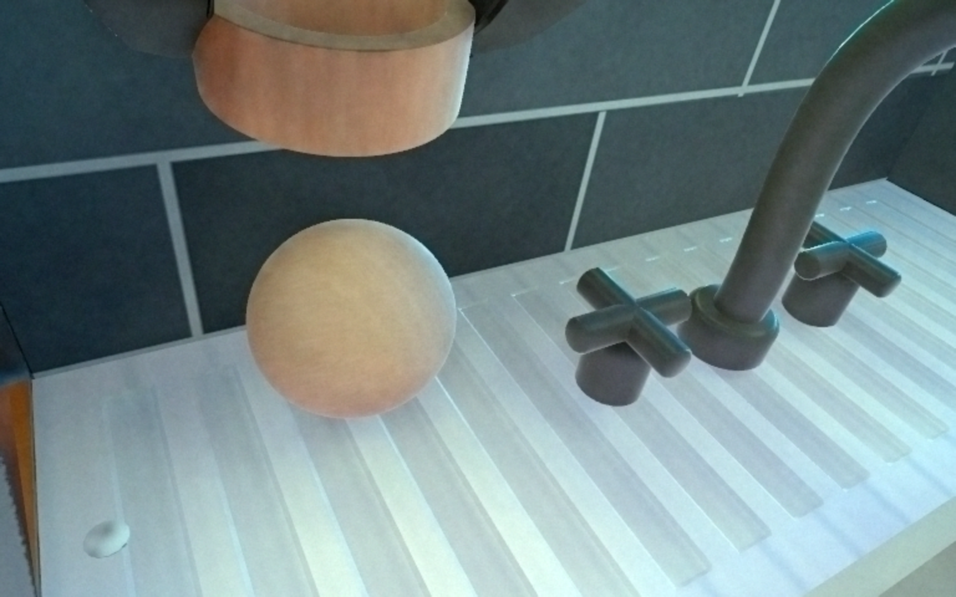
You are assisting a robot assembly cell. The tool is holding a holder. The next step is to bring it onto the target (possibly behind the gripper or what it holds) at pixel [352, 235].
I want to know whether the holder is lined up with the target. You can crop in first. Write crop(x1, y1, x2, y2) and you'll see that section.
crop(150, 0, 600, 450)
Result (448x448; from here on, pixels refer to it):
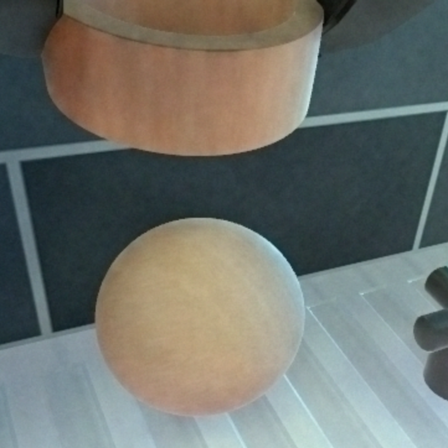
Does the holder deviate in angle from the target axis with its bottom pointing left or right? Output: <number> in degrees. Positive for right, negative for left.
-1.7
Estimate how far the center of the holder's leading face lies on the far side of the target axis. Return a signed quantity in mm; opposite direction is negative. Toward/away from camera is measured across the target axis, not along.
1
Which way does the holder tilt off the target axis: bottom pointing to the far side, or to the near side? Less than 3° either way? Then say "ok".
Far side
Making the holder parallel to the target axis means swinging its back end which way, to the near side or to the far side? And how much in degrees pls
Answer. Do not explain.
6.9° to the far side
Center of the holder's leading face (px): (183, 84)
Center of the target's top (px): (201, 234)
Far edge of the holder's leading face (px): (184, 30)
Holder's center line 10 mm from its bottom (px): (184, 22)
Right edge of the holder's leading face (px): (307, 95)
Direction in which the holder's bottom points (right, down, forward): [-0.17, 0.70, 0.70]
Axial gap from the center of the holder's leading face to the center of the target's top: 28 mm
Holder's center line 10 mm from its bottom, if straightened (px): (182, 19)
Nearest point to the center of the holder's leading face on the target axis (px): (201, 88)
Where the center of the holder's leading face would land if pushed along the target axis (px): (185, 230)
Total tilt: 7.1°
